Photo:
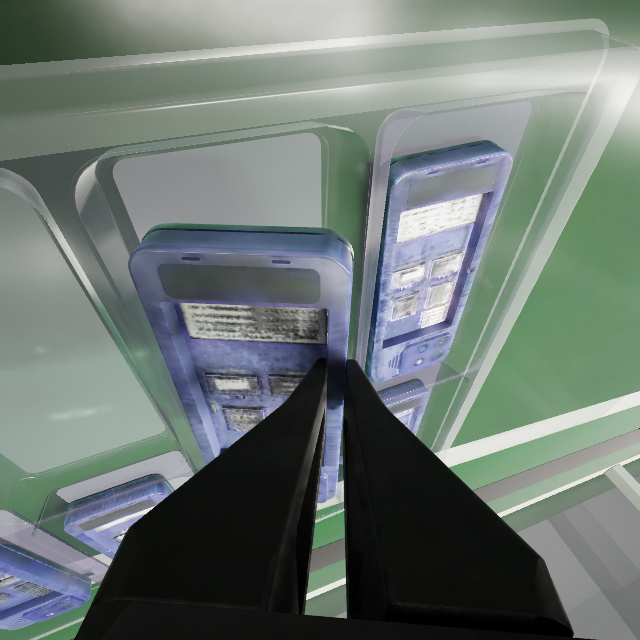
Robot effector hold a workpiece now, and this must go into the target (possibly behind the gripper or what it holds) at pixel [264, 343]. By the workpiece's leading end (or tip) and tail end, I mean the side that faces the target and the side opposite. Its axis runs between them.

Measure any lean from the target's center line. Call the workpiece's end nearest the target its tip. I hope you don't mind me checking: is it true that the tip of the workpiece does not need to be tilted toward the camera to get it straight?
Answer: No
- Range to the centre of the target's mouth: 15.4 cm
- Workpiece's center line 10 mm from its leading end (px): (273, 408)
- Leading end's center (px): (277, 385)
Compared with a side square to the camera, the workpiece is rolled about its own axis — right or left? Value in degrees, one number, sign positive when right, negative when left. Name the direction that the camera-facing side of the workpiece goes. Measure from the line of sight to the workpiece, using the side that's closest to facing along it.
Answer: -11
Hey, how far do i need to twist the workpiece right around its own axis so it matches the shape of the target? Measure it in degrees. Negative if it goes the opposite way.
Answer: -1
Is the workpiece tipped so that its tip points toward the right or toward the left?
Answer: Its tip points toward the right.
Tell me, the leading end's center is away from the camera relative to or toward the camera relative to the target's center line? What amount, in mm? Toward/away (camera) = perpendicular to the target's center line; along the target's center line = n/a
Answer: 1.0 mm toward
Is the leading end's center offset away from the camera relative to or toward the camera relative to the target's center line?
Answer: Toward
